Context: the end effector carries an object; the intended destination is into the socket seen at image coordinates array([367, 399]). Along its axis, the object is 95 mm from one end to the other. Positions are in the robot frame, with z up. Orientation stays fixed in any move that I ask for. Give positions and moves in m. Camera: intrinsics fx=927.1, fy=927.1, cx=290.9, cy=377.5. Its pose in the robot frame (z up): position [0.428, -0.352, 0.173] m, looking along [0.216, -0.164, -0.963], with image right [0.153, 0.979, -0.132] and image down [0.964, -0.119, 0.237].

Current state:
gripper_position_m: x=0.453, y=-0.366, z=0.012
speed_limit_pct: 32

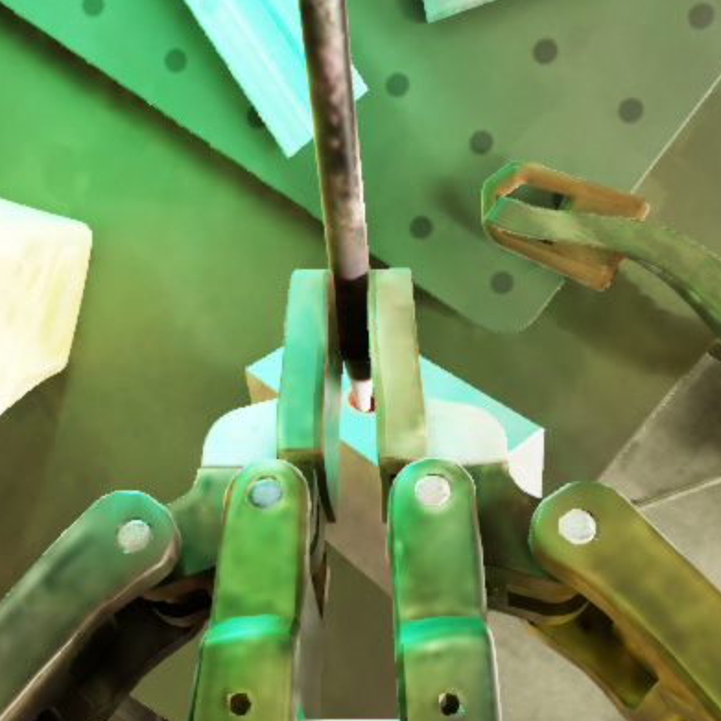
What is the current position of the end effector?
x=0.453, y=-0.366, z=0.012
